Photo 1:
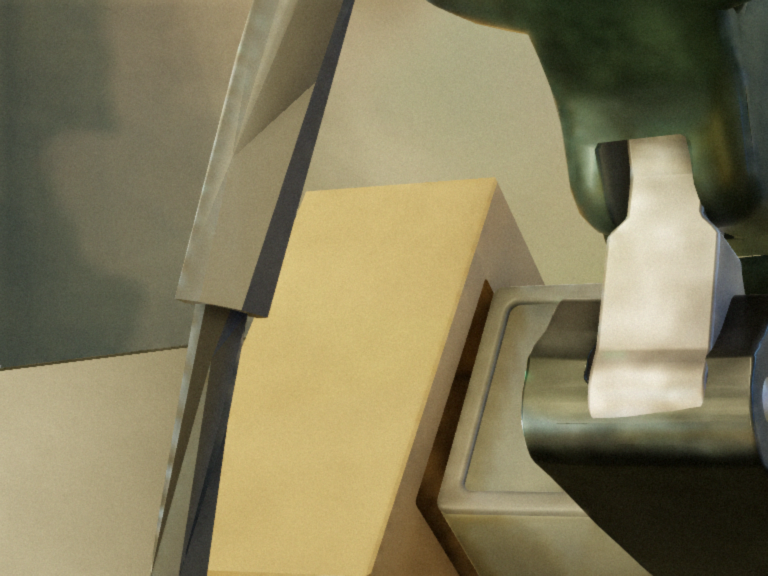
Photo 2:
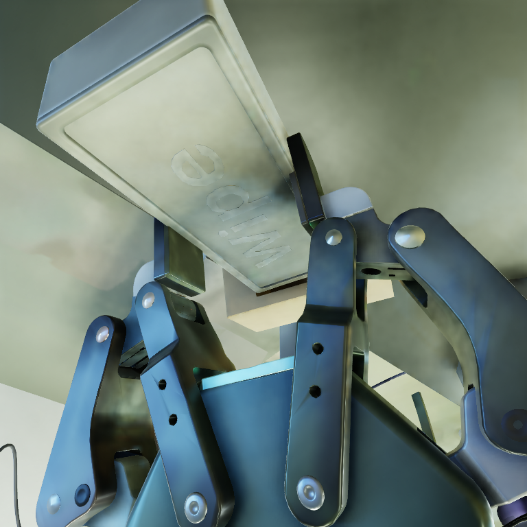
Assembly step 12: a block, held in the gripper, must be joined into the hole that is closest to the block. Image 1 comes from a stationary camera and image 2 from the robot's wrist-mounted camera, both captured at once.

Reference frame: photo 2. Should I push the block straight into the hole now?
Yes. It's lined up and straight, so guide it straight in.
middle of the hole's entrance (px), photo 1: (478, 433)
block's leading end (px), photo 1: (488, 435)
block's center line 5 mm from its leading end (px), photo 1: (514, 435)
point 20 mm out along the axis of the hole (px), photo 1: (582, 433)
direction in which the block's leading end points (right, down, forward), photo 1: [-0.90, 0.04, 0.43]
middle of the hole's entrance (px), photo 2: (294, 260)
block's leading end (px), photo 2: (293, 258)
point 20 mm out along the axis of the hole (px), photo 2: (282, 245)
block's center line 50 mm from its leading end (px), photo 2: (254, 210)
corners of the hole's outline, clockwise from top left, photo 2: (249, 251), (333, 223), (347, 270), (256, 297)
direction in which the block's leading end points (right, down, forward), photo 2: [0.40, 0.38, 0.83]
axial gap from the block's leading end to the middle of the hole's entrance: 2 mm
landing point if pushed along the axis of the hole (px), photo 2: (294, 259)
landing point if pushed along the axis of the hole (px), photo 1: (479, 435)
